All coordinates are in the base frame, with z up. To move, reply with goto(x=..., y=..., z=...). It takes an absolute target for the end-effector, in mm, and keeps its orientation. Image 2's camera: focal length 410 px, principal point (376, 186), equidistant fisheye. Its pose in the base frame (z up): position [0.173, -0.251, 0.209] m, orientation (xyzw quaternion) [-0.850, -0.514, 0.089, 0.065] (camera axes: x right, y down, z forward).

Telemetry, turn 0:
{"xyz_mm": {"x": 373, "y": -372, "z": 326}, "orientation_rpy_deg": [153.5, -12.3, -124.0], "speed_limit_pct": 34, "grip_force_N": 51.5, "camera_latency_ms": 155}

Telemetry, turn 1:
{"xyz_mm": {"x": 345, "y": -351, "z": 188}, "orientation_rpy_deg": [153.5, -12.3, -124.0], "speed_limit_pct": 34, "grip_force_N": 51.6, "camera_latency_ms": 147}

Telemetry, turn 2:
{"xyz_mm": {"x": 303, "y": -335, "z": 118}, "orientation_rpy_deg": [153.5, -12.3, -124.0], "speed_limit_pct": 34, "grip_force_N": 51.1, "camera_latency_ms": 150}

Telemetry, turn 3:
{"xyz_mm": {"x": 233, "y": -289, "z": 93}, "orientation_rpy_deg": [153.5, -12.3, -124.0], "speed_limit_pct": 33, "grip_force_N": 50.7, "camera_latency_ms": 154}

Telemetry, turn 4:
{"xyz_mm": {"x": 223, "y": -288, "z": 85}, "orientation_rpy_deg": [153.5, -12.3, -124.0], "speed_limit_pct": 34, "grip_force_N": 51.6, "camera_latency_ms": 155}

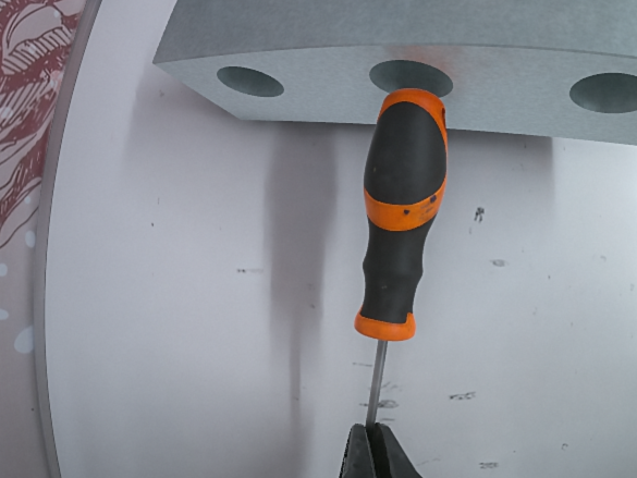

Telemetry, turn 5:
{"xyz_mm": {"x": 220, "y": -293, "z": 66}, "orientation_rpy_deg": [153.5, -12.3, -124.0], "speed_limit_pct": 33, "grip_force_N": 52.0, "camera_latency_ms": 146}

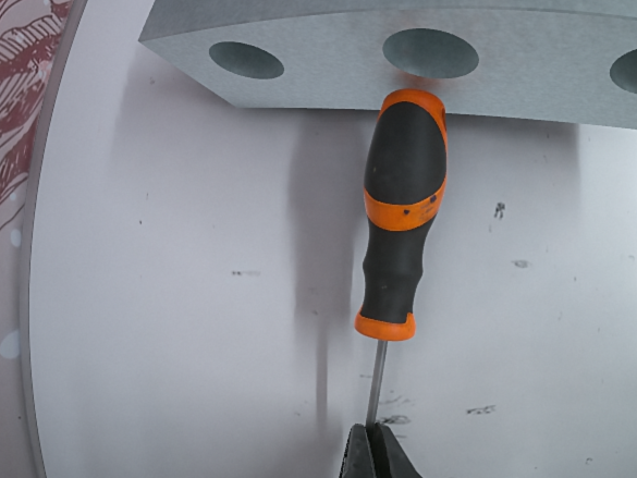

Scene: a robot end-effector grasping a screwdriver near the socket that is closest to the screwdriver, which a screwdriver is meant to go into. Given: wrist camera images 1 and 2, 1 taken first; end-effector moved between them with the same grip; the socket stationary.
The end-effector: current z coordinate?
66

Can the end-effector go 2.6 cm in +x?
goto(x=246, y=-293, z=66)

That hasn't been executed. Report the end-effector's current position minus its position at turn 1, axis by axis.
{"x": -125, "y": 58, "z": -122}
